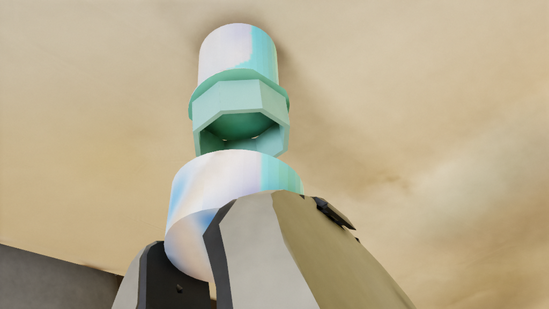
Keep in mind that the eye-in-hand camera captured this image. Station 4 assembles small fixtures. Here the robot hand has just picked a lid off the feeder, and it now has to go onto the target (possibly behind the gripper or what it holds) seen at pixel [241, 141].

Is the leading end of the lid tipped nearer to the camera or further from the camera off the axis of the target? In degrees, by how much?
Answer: nearer, 2 deg

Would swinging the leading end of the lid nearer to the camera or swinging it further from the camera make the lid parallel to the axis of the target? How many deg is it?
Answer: further, 2 deg

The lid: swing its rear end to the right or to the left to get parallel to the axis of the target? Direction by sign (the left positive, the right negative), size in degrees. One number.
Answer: -5

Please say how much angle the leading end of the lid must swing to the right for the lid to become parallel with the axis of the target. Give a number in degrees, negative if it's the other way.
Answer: -5

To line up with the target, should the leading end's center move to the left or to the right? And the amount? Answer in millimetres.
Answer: right, 2 mm

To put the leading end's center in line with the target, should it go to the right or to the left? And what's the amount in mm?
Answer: right, 2 mm

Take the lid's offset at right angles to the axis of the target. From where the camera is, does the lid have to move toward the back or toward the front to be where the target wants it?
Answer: back
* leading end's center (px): [237, 194]
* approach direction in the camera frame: [-0.10, -0.78, 0.61]
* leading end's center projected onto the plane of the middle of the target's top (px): [230, 104]
